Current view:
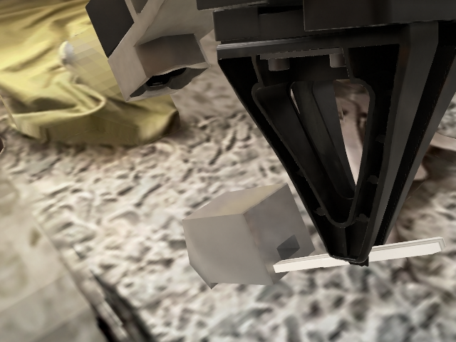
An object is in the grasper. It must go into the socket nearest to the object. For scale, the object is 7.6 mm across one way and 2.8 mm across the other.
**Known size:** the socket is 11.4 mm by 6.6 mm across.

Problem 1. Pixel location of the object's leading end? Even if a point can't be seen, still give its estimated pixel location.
x=277, y=266
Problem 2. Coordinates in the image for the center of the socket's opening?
x=288, y=248
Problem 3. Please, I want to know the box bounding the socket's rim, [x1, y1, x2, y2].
[276, 233, 300, 262]
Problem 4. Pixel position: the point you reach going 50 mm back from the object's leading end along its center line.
x=394, y=250
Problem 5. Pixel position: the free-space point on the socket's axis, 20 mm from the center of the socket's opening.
x=326, y=246
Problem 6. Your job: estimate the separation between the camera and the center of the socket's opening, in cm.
21.9 cm
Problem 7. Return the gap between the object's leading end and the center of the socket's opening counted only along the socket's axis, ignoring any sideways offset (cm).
0.19 cm
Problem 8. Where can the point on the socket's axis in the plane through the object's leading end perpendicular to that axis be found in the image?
x=292, y=247
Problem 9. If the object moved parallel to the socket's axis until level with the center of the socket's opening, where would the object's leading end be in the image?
x=274, y=266
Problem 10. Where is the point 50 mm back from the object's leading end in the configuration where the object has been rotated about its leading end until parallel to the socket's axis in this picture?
x=388, y=267
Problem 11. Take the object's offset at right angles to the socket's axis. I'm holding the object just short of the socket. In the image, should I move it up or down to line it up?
up
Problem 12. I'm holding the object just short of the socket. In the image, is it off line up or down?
down
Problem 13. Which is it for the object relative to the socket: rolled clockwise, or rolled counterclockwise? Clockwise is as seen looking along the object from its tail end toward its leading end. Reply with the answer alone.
Clockwise
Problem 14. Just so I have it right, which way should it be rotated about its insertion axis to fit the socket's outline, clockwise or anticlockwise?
Anticlockwise
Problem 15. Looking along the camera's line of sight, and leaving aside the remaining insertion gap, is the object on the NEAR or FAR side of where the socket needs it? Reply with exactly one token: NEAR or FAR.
NEAR
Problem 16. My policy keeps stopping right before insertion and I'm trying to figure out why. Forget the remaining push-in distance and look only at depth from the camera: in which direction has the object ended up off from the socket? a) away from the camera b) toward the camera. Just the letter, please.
b
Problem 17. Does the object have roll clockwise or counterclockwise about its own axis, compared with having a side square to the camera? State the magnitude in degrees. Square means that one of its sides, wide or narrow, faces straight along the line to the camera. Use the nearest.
Counterclockwise, 17 degrees
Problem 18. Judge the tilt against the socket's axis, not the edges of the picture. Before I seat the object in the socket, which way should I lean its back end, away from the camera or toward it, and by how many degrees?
Toward the camera, by 5 degrees.
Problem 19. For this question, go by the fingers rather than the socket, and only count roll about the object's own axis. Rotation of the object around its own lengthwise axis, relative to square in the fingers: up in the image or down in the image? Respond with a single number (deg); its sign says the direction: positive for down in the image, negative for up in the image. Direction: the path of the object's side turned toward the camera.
1
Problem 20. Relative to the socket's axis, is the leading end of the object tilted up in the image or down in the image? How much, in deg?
Down, 6 degrees
